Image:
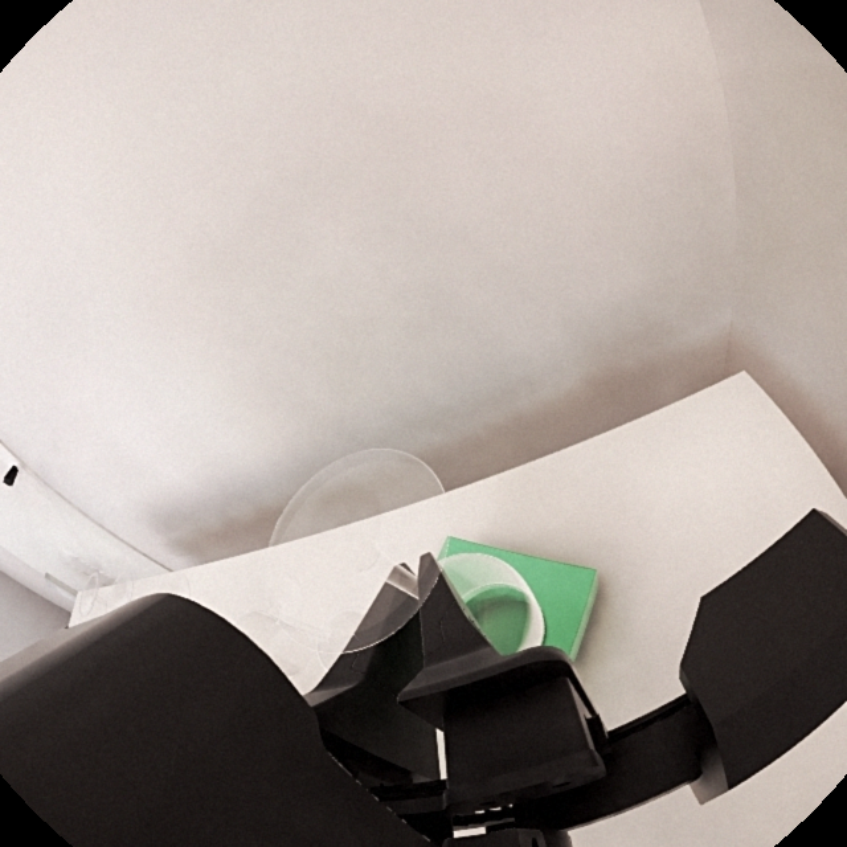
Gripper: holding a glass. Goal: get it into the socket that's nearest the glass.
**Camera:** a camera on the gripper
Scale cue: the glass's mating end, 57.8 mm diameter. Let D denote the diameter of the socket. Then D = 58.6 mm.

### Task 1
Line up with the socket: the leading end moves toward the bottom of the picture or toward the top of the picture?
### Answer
Up
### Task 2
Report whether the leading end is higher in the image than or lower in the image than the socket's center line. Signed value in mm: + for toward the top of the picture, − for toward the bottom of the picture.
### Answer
-3.1
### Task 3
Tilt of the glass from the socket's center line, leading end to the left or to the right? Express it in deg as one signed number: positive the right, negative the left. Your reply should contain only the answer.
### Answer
1
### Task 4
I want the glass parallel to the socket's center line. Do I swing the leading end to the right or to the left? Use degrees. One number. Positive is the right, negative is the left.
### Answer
-1
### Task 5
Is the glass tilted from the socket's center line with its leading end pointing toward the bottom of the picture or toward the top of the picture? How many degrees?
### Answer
Up, 1°
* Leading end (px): (494, 631)
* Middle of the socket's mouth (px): (497, 633)
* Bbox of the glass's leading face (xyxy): [446, 583, 545, 680]
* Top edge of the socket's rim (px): (493, 588)
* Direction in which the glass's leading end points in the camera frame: [0.43, 0.61, 0.67]
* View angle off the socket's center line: 17°
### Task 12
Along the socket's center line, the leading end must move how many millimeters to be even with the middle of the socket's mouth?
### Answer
Unclear from this far: probably 11 to 35 mm. A closer look would settle it.
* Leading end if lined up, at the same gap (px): (486, 626)
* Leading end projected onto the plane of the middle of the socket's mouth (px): (504, 637)
